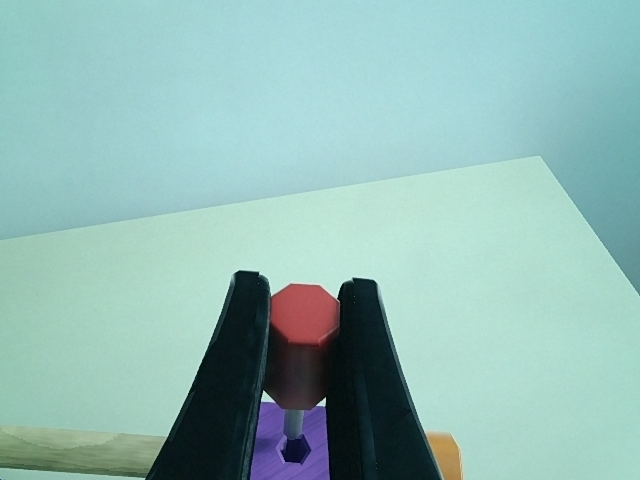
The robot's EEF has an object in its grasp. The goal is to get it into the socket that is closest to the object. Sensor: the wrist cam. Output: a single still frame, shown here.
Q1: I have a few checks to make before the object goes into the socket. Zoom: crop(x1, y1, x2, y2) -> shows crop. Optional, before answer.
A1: crop(210, 350, 340, 480)
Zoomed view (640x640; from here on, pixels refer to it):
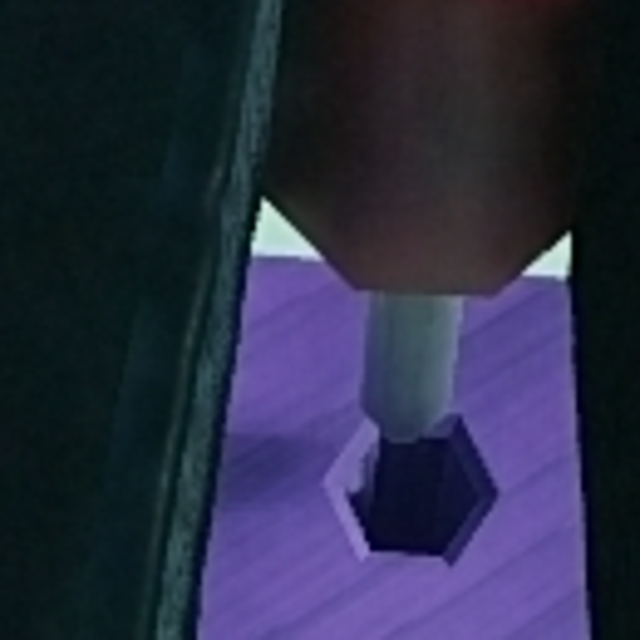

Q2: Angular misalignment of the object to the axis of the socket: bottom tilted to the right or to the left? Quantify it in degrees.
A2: right, 1°

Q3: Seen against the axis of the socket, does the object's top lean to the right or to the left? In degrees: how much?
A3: left, 1°

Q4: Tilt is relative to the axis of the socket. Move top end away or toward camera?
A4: toward

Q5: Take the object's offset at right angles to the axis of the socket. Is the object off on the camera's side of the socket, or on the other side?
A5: the other side

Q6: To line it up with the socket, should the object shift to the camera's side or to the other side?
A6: the camera's side

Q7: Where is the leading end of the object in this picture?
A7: [402, 422]

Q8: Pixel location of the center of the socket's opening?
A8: [411, 486]

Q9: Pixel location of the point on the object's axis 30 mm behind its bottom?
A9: [437, 79]

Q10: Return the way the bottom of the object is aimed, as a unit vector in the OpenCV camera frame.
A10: [-0.08, 0.67, 0.73]

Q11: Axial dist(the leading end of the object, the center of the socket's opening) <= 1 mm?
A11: no

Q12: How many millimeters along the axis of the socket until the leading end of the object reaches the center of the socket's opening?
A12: 3.1 mm

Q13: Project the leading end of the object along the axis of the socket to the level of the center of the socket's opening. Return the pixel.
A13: [398, 448]
